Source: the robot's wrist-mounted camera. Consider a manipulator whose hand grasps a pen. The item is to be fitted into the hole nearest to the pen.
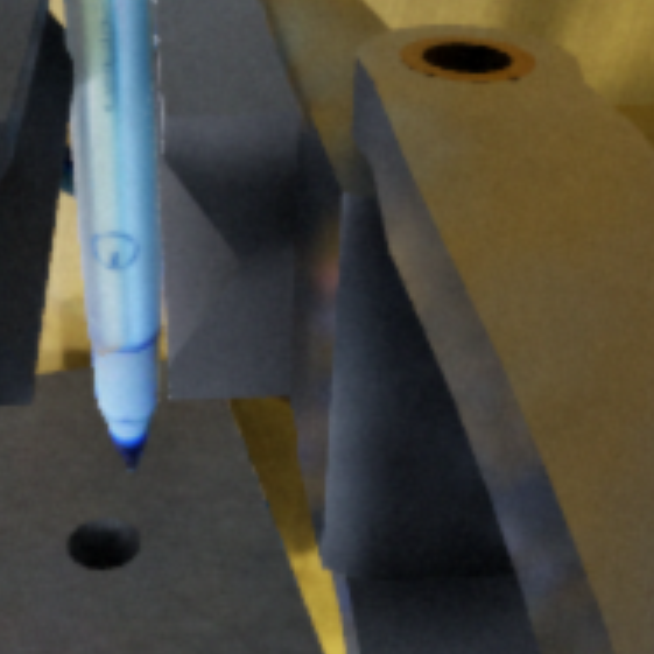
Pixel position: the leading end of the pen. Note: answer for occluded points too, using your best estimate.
[132, 470]
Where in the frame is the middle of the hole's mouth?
[104, 543]
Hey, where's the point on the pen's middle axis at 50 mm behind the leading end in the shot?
[119, 195]
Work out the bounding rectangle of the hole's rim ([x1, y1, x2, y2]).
[67, 518, 141, 569]
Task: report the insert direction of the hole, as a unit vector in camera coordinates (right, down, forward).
[0.03, 0.94, 0.34]
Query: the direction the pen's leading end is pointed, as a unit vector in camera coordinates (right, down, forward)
[0.01, 0.84, 0.55]
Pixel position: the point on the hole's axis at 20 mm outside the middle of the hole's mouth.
[97, 429]
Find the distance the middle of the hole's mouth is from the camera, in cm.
16.9 cm
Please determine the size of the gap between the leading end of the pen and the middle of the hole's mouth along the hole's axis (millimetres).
12.0 mm
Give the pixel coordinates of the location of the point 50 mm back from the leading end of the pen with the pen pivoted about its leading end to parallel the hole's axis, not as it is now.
[116, 151]
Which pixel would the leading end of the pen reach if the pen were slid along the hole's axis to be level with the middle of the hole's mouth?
[135, 537]
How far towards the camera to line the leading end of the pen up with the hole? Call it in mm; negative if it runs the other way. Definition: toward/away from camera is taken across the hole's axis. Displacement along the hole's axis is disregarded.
0.8
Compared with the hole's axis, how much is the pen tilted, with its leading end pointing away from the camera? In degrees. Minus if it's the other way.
14
